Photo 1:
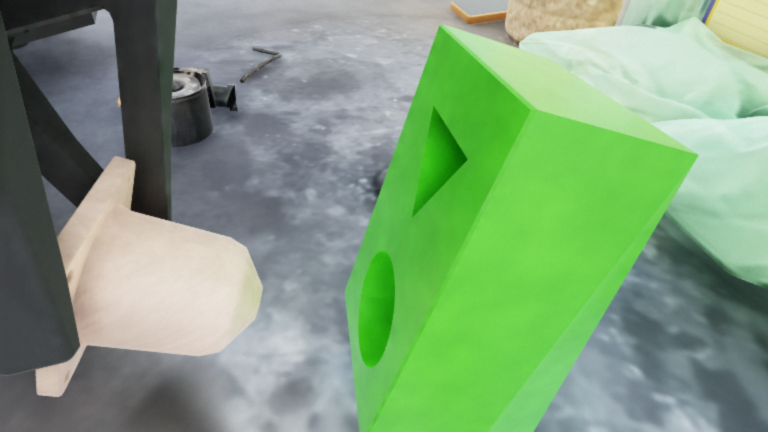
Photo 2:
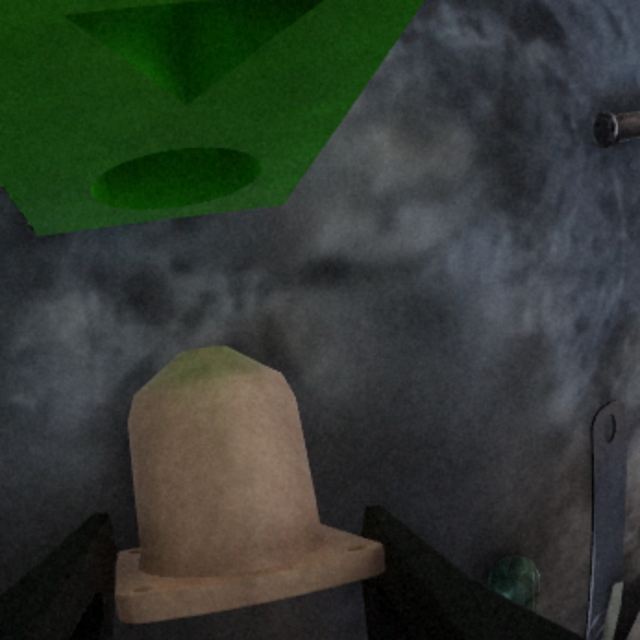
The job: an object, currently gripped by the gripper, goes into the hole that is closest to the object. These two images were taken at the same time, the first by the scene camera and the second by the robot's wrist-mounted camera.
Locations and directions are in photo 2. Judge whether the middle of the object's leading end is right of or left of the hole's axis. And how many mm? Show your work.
Leading end at [203, 351], hole at [177, 182]
Gap along the axis ≈ 32.0 mm
Pushed straight in, it lands at [178, 186]
Its miss has a component of 0.7 px right
Scale that way ≈ 5.23 px/mm
Offset = 0.7 / 5.23 = 0.1 mm
Answer: right, 0.1 mm
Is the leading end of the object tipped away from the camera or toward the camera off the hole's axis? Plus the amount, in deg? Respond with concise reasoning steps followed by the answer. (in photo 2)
Leading end at [203, 351]
30 mm back along its center line: [226, 513]
If it were straight, that would be at [227, 510]
The difference has a component of 3.5 px toward the camera
At about 1.19 px/mm, that's 3.5 / 1.19 = 2.9 mm
Its back end leans asin(2.9 / 30) = 6° that way, so its leading end points away from the camera
Answer: away, 6°
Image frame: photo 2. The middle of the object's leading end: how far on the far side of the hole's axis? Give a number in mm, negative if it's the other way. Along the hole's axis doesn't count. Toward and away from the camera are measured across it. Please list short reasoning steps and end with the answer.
Photo 2: leading end at [203, 351], hole at [177, 182]
Photo 1: leading end at [257, 302], hole at [374, 307]
Let g be the gap along the axis, d the offset away from photo 2's camera, and s the offset to the right in photo 2
s ≈ 0.1 mm
In photo 2 it looks 31.1 mm out along the axis: 0.94 g + 0.33 d = 31.1
In photo 1 it looks 2.2 mm across the axis (down is positive): 0.77 d + 0.64 s = 2.2
Solving: g = 32.1 mm, d = 2.8 mm
Answer: 2.8
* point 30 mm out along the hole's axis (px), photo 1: [267, 295]
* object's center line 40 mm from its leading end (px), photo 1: [88, 271]
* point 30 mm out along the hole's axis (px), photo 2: [200, 340]
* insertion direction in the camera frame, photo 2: [-0.15, -0.97, 0.18]
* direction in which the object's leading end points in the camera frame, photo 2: [-0.14, -0.95, 0.27]
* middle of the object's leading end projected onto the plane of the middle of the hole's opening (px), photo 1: [372, 315]
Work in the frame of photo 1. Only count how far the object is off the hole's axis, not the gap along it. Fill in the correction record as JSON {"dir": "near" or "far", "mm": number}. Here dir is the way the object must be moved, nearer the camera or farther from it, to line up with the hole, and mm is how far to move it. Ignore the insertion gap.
{"dir": "near", "mm": 1.7}
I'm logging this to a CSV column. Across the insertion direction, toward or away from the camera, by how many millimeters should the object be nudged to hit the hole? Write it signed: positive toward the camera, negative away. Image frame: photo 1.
1.7
